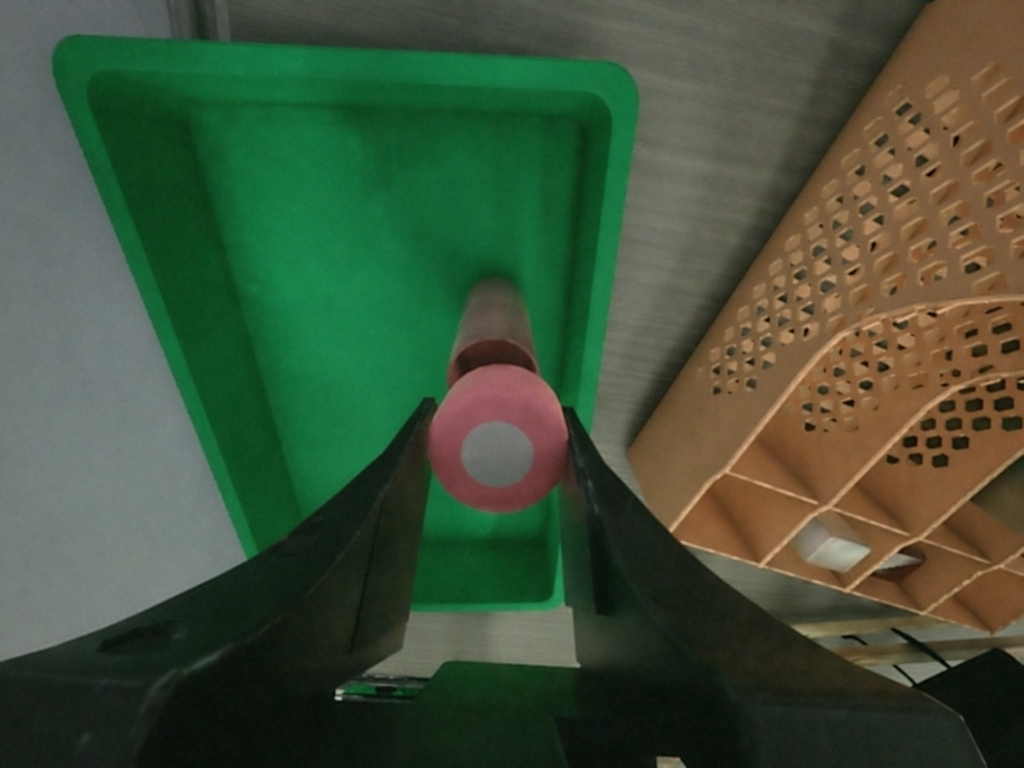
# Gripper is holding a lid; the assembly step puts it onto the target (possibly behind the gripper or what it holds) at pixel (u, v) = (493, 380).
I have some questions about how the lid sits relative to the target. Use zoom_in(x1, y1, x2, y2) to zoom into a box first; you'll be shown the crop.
zoom_in(370, 270, 600, 500)
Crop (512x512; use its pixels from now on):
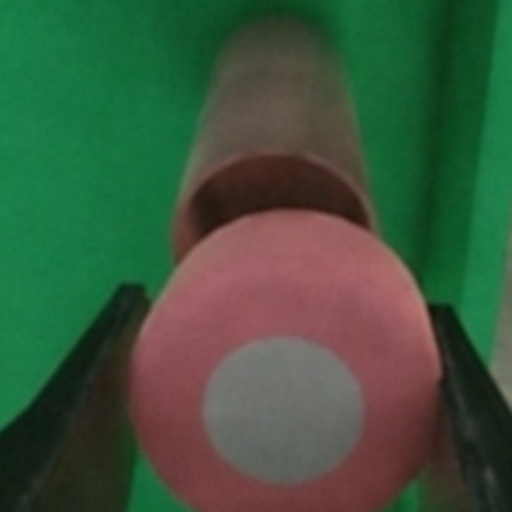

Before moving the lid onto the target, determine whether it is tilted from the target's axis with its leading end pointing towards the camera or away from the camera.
Away

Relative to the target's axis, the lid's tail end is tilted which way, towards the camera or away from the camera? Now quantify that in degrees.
Towards, 11 degrees

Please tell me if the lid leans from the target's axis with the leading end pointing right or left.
Right
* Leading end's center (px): (292, 342)
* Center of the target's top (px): (275, 245)
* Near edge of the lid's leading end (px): (296, 209)
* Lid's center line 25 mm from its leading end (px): (283, 412)
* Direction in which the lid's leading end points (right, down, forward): [0.02, -0.28, 0.96]
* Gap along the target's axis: 0.0346 m
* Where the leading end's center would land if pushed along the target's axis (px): (291, 245)
